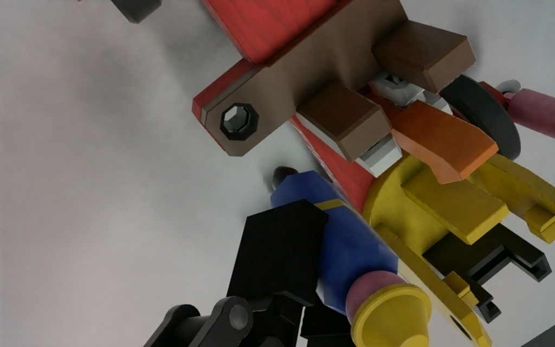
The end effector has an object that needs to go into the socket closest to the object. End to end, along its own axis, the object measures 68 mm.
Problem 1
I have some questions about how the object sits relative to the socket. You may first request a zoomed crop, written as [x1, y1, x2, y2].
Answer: [190, 80, 340, 230]
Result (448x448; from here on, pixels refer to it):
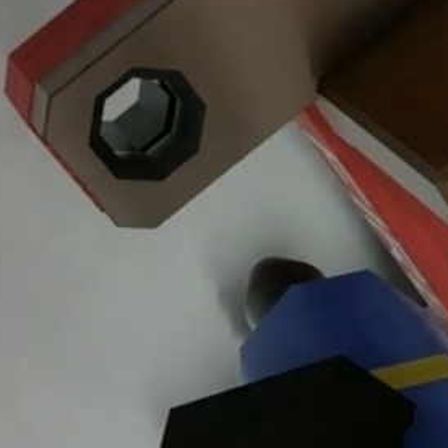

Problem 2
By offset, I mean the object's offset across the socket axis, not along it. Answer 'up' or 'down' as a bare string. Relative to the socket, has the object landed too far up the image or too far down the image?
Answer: down

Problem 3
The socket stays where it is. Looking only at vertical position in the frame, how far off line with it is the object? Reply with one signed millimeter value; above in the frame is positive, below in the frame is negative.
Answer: -7.3 mm

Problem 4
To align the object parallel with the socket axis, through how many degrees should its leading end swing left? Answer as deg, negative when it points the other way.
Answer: 2

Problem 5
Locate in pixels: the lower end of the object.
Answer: (270, 277)

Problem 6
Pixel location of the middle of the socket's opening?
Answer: (147, 125)

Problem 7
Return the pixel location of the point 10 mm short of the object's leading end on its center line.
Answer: (307, 327)

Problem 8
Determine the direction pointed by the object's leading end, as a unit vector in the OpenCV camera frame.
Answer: [-0.32, -0.43, 0.85]

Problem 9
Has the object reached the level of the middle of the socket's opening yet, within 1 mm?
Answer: No

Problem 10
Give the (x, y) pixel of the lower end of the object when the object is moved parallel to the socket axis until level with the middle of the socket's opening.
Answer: (190, 186)

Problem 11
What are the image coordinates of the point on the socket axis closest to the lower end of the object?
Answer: (223, 210)

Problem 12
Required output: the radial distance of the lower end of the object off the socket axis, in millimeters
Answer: 8.6 mm
